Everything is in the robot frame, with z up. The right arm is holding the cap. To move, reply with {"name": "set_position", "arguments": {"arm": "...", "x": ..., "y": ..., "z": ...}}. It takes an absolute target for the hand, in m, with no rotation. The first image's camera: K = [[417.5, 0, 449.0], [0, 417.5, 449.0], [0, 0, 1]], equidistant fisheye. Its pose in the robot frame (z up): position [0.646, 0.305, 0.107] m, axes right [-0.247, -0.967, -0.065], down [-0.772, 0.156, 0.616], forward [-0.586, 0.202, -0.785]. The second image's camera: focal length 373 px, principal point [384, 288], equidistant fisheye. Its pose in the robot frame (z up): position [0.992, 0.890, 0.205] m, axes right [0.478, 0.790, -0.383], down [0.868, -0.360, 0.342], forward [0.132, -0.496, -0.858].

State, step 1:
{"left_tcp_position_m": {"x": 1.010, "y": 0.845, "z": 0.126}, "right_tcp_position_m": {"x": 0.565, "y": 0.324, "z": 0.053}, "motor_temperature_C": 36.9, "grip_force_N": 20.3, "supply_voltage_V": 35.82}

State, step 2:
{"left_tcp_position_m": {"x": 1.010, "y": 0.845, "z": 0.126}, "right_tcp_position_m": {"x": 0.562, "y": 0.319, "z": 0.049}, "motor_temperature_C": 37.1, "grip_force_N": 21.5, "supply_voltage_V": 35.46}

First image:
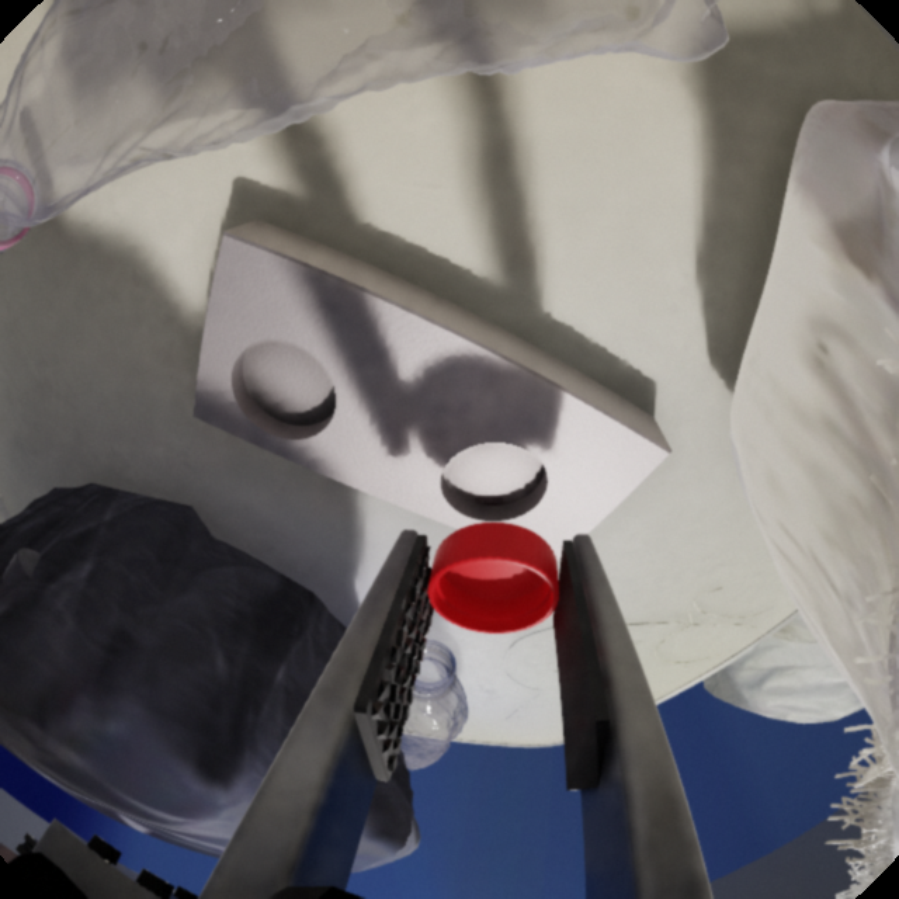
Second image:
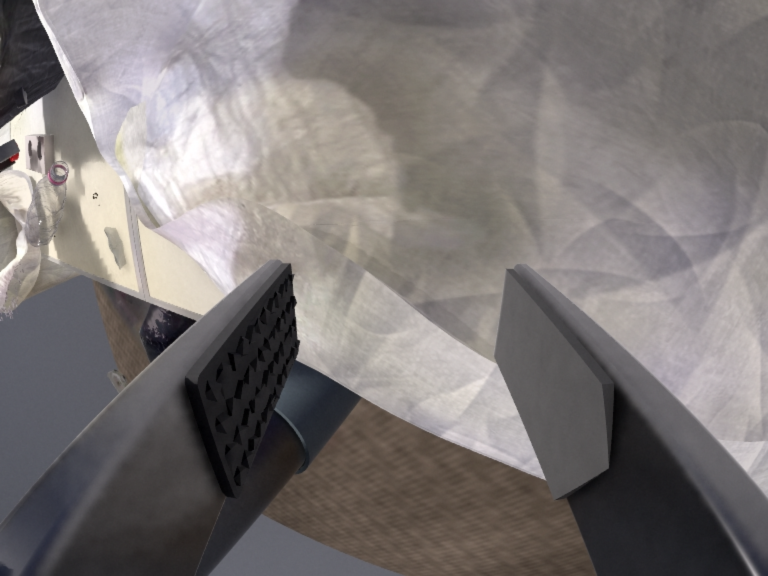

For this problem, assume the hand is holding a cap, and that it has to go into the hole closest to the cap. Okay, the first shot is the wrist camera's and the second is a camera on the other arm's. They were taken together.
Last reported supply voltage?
35.46 V
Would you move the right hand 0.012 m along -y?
{"name": "set_position", "arguments": {"arm": "right", "x": 0.562, "y": 0.307, "z": 0.049}}
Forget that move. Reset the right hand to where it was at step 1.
{"name": "set_position", "arguments": {"arm": "right", "x": 0.565, "y": 0.324, "z": 0.053}}
